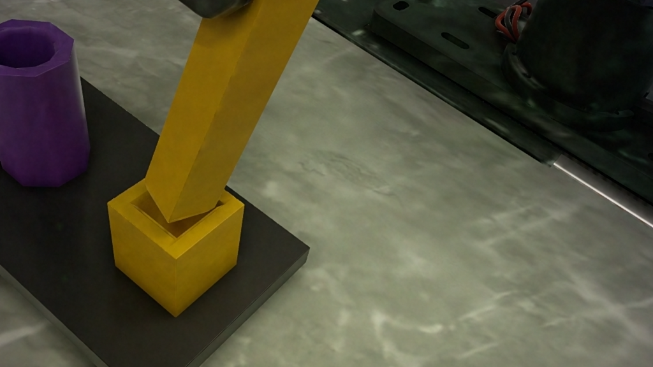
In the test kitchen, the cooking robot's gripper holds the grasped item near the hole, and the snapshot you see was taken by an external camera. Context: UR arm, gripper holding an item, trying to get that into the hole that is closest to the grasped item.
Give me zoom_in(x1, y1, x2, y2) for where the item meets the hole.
zoom_in(50, 80, 310, 340)
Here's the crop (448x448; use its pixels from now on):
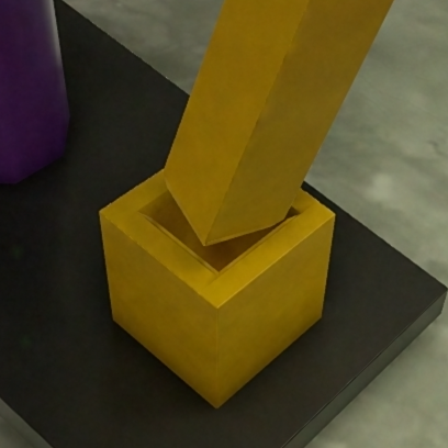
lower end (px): (219, 207)
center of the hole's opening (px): (220, 212)
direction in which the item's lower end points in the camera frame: [-0.43, 0.63, 0.65]
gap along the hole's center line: 4.0 mm
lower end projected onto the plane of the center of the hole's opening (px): (219, 223)
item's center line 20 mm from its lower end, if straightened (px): (220, 116)
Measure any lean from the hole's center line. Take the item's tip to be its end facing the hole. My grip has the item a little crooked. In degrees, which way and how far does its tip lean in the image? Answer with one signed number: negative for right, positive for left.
15°
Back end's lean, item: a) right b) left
a
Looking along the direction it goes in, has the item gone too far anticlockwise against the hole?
No
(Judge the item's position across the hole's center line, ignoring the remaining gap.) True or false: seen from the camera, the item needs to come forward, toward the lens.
False
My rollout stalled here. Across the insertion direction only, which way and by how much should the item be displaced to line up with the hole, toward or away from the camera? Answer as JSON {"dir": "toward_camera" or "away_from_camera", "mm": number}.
{"dir": "away_from_camera", "mm": 2.2}
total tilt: 15 deg
